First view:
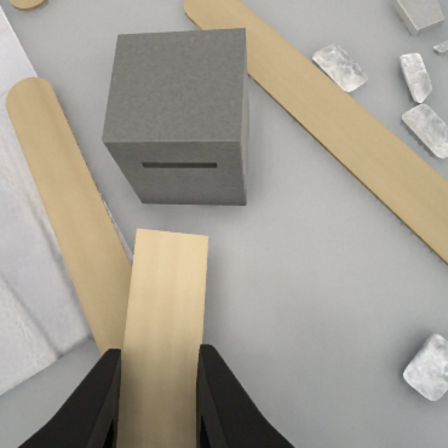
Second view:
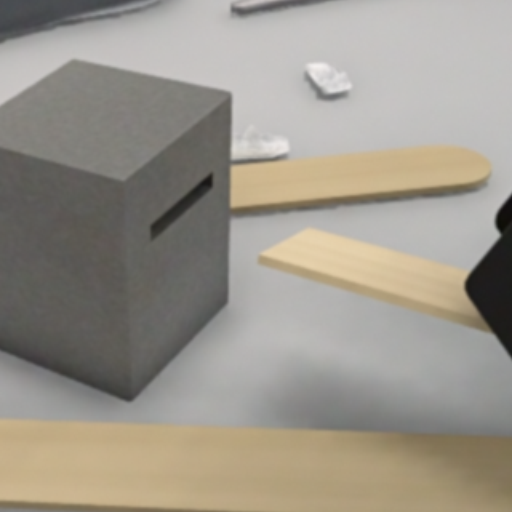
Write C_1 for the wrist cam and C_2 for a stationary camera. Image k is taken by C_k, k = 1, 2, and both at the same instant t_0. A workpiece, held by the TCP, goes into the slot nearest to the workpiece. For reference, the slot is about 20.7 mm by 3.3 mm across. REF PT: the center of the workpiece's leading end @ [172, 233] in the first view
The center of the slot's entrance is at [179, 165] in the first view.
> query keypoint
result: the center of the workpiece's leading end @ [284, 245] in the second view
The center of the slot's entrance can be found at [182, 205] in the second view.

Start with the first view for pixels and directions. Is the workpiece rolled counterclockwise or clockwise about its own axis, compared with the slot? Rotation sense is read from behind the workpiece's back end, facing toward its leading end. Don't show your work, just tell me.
Clockwise

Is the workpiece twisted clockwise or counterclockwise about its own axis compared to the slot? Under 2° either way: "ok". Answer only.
Clockwise

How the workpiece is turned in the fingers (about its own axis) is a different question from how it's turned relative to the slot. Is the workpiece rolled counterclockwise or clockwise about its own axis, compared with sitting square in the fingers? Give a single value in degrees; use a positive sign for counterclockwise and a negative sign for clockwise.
-4

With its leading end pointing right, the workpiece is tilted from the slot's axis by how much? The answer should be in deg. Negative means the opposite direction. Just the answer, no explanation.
0

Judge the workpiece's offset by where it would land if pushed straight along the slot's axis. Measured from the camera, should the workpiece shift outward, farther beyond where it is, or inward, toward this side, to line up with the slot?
Inward

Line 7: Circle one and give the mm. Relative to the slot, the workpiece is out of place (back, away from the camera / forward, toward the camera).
Back, away from the camera, 2 mm
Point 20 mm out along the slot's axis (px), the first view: [173, 235]
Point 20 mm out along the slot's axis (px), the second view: [292, 236]
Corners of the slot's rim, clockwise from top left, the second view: [150, 225], [213, 171], [212, 187], [150, 242]
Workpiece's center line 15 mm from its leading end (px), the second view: [374, 270]
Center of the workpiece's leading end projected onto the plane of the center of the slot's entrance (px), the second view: [181, 215]
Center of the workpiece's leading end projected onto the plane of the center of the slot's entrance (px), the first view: [178, 167]

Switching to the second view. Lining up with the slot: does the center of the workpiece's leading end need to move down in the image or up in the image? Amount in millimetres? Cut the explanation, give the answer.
2 mm up

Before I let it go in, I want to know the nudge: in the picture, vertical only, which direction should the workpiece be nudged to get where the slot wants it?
Up
